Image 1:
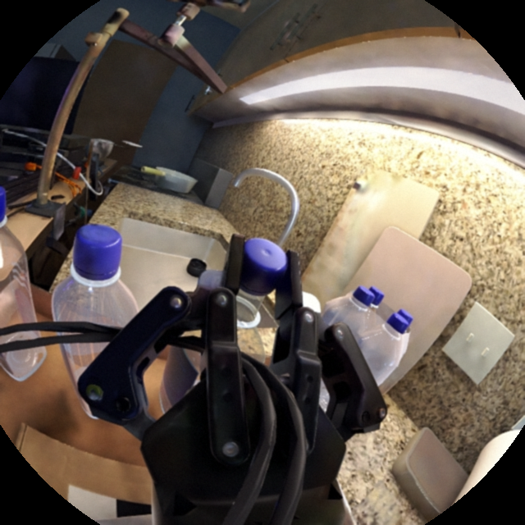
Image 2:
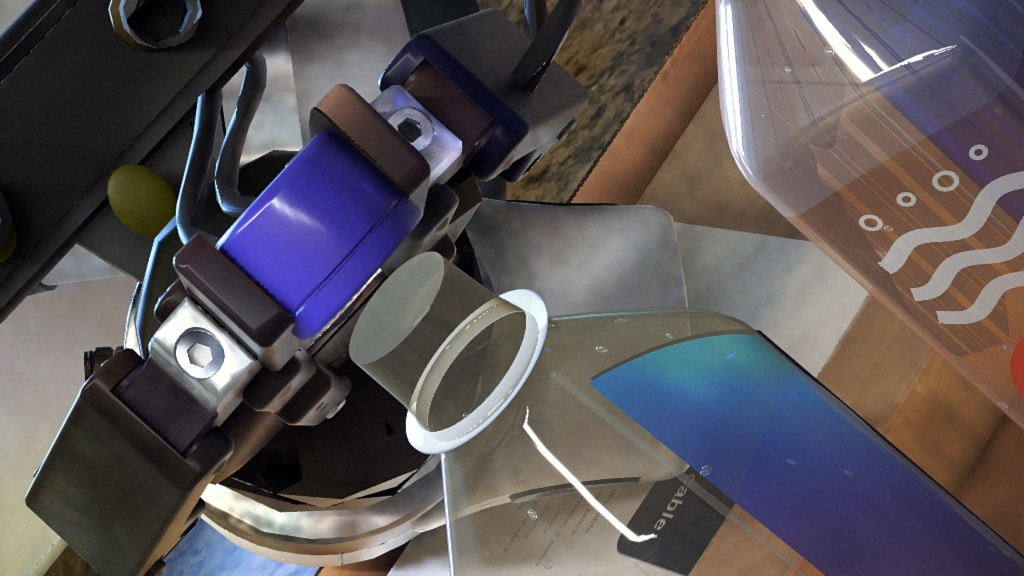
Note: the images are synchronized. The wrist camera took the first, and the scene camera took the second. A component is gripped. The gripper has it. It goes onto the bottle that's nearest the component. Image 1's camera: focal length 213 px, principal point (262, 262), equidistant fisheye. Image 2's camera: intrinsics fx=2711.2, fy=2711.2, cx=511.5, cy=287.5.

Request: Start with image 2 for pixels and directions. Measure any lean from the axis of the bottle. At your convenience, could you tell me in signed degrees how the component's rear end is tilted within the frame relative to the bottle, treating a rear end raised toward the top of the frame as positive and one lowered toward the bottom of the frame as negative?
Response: +3.8°
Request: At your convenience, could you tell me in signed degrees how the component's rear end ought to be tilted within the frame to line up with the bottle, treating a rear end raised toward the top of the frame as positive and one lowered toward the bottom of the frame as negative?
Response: -3.8°
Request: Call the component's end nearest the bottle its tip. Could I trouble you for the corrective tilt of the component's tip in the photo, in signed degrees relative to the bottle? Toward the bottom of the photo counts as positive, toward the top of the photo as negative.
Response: -3.8°
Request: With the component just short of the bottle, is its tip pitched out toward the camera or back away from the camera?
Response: Out toward the camera
